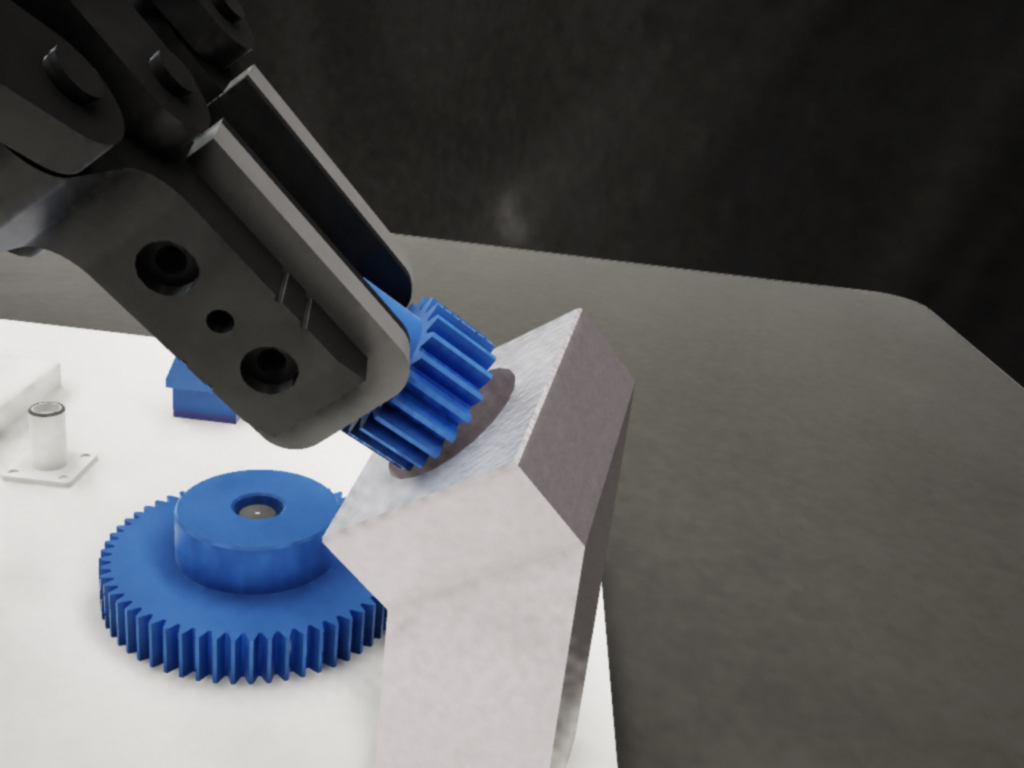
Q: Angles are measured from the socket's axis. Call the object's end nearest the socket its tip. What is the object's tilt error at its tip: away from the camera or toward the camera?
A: The tip is off by 3° away from the camera.

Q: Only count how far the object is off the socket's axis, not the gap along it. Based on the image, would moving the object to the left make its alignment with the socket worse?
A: No

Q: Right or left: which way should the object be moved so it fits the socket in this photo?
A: left

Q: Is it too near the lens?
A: Yes

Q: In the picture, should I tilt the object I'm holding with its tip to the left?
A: Yes

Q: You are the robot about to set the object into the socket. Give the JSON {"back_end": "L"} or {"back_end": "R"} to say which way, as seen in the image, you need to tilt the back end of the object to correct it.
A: {"back_end": "R"}

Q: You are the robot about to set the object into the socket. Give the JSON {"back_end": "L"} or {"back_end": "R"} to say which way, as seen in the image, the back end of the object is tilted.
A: {"back_end": "L"}
